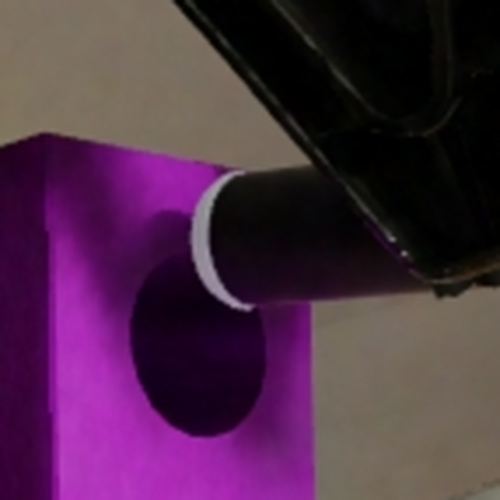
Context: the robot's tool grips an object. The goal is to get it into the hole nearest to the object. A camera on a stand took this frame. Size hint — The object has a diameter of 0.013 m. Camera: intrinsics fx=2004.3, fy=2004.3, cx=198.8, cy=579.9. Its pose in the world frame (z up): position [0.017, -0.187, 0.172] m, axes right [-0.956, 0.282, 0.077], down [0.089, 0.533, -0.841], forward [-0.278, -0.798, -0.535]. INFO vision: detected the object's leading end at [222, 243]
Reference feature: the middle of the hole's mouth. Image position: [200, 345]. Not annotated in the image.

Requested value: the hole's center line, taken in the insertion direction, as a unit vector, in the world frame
[0.45, -0.76, -0.47]
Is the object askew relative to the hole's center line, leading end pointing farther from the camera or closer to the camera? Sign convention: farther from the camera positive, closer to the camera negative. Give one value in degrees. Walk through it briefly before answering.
If it were straight, the object would be seen about 45° from end-on
It's seen about 51° from end-on
Its back end leans 51 - 45 = 6° farther from the camera, so its leading end points closer to the camera
So: -6
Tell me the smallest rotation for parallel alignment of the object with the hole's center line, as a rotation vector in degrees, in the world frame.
[3, 5, -5]
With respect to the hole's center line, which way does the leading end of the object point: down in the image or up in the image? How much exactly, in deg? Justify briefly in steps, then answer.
Leading end at [222, 243]
10 mm back along its center line: [303, 234]
If it were straight, that would be at [295, 226]
The difference has a component of 9.0 px down in the image
At about 10.76 px/mm, that's 9.0 / 10.76 = 0.8 mm
Its back end leans asin(0.8 / 10) = 5° that way, so its leading end points up in the image
So: 5° up
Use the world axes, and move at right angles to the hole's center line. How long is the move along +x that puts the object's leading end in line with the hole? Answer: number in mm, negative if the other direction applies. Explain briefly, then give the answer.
Move down in the image ≈ 9.5 mm, along [-0.13, 0.46, -0.88]
Move farther from the camera ≈ 1.9 mm, along [-0.88, -0.46, -0.10]
x: 9.5 × -0.13 + 1.9 × -0.88 = -2.9 mm
So: -2.9
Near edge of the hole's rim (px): [132, 360]
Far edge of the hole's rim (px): [264, 331]
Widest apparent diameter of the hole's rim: 188 px
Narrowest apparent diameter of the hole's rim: 135 px
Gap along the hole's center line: 7.7 mm
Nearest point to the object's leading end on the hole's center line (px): [253, 336]
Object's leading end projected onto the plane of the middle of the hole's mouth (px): [169, 254]
